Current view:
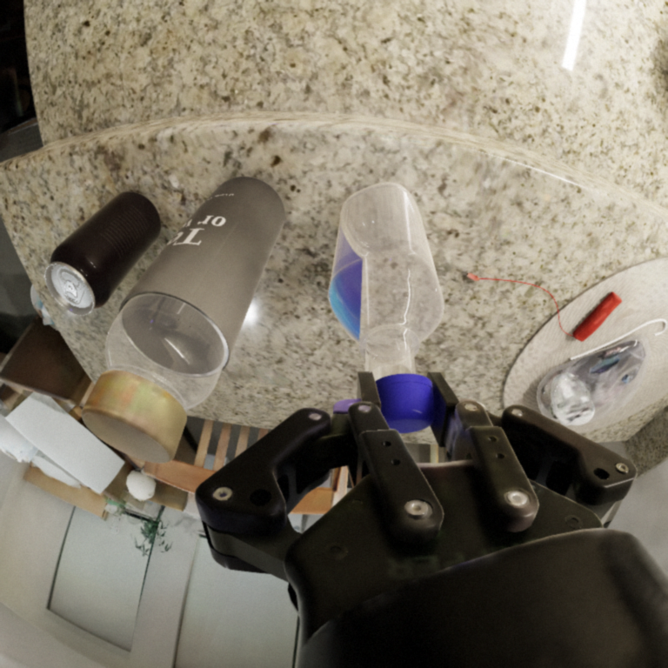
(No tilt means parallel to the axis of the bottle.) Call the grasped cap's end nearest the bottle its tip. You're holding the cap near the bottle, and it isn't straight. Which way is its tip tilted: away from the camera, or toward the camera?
toward
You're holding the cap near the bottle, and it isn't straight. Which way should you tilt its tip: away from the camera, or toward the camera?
away
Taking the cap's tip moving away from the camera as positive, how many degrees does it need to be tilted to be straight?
11.8°
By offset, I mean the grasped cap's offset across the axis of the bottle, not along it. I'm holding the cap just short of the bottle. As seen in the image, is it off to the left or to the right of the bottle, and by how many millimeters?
To the right, 5.1 mm
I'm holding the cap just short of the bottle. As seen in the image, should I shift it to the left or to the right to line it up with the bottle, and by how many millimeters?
To the left, 5.1 mm
